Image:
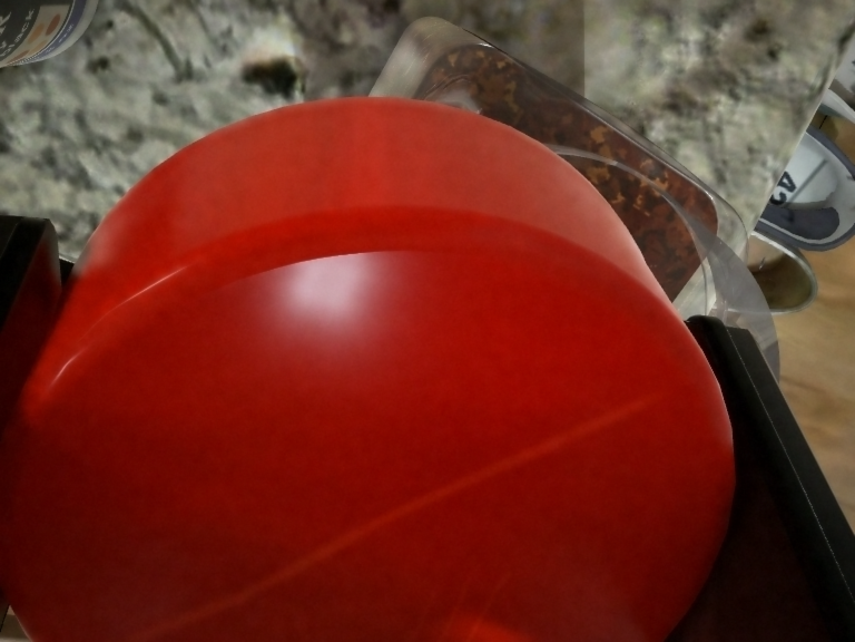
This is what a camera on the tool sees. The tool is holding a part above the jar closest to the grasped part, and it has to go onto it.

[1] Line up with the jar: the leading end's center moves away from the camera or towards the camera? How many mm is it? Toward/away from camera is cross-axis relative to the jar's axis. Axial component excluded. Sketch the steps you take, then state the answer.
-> Leading end at [366, 386], jar at [574, 405]
Gap along the axis ≈ 15.3 mm
Pushed straight on, it lands at [363, 326]
Its miss has a component of 137.6 px towards the camera
Scale that way ≈ 7.88 px/mm
Offset = 137.6 / 7.88 = 17.5 mm
Answer: 17.5 mm away

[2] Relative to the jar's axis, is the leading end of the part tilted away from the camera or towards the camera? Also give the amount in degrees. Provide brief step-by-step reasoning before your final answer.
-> If it were straight, the part would be seen about 26° from end-on
It's seen about 36° from end-on
Its tail end leans 36 - 26 = 10° away from the camera, so its leading end points towards the camera
Answer: 10° towards

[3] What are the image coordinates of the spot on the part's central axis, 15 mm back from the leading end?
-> [378, 495]

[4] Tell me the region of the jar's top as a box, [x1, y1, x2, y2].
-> [359, 196, 780, 581]

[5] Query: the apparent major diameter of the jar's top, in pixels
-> 426

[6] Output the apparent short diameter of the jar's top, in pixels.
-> 372

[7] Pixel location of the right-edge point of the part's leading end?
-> [652, 299]

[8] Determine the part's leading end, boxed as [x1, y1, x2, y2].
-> [54, 96, 651, 592]

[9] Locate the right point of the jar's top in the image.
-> [782, 340]

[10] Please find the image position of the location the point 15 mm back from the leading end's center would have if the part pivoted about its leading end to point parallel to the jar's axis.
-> [370, 469]
